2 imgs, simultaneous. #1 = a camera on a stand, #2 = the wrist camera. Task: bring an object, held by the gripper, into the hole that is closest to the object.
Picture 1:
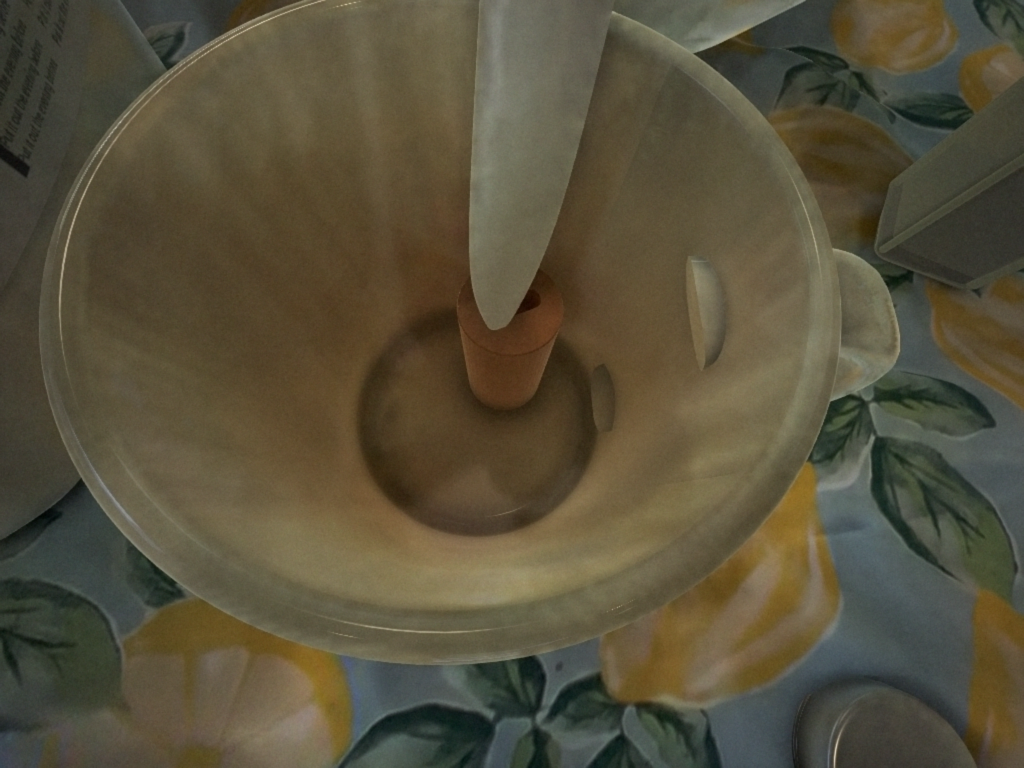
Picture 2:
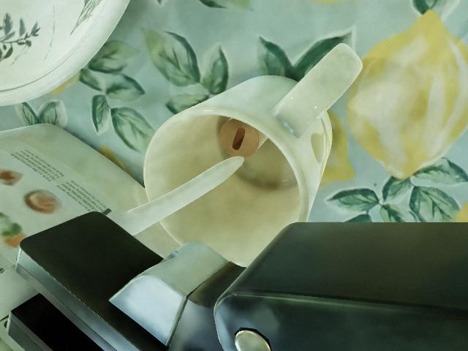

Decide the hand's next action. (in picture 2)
Tilt the object's tail end 3° right and 8° down in the image, pivoting on its leading end. Move the object 0.5 cm left and 0.8 cm up in the image. Then guide it straight in.

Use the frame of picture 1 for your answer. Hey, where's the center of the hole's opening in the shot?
[510, 305]

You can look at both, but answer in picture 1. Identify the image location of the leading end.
[496, 327]

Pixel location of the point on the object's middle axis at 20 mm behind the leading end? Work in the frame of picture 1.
[508, 250]

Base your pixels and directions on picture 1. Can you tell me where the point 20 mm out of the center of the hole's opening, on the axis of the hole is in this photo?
[515, 247]

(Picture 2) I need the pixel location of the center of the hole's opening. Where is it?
[238, 139]

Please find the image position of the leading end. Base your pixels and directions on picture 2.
[242, 159]

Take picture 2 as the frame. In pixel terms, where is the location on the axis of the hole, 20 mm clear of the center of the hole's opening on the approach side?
[225, 151]

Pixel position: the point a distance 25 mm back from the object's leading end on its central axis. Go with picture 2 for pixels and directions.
[223, 171]

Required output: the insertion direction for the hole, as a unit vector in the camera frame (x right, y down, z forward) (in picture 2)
[0.35, -0.39, 0.85]

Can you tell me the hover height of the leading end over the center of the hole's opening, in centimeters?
0.9 cm

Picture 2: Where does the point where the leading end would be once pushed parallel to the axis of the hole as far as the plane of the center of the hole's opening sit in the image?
[247, 154]

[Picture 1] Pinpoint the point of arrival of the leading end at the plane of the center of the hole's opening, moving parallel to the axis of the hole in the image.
[495, 345]
